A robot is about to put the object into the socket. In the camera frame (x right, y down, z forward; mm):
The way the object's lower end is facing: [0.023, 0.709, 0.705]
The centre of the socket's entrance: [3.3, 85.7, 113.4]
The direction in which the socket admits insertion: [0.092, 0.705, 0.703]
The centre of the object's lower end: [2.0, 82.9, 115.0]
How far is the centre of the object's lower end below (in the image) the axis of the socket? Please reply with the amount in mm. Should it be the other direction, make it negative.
-3

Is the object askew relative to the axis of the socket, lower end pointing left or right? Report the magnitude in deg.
Left, 4°

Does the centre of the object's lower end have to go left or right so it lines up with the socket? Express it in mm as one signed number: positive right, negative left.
1

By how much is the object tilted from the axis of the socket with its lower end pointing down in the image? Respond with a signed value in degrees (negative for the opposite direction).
0
